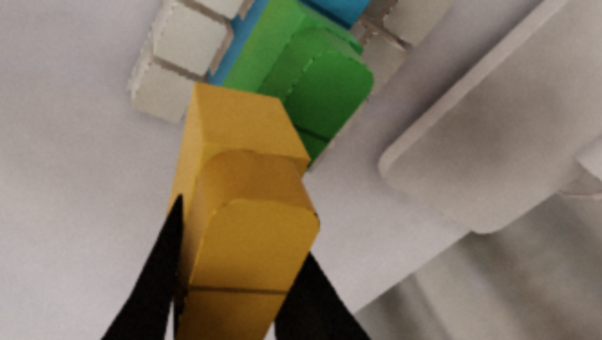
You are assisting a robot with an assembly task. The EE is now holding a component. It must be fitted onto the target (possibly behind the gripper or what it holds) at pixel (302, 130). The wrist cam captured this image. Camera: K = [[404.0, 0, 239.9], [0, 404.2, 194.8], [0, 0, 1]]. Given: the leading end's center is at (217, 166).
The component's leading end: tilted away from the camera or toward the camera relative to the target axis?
away
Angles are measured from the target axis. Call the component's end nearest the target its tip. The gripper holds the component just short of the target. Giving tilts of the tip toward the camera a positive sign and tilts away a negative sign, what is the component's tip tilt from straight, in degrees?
-6°
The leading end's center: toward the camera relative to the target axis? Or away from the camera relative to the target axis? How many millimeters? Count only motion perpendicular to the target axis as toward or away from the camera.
1.2 mm away
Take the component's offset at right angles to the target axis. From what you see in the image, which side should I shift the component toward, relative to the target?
The right
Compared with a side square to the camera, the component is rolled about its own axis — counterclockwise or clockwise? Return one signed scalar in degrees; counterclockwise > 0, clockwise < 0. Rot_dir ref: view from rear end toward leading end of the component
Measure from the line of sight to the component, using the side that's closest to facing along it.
-22
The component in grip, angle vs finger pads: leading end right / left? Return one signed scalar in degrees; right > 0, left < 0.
-1
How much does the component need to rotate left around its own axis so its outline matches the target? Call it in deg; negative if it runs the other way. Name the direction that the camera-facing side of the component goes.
-14
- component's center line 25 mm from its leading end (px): (225, 210)
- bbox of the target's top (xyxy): [241, 52, 373, 190]
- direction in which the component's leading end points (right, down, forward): [-0.15, -0.62, 0.77]
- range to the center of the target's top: 15.2 cm
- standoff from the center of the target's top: 3.5 mm
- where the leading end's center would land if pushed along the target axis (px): (216, 161)
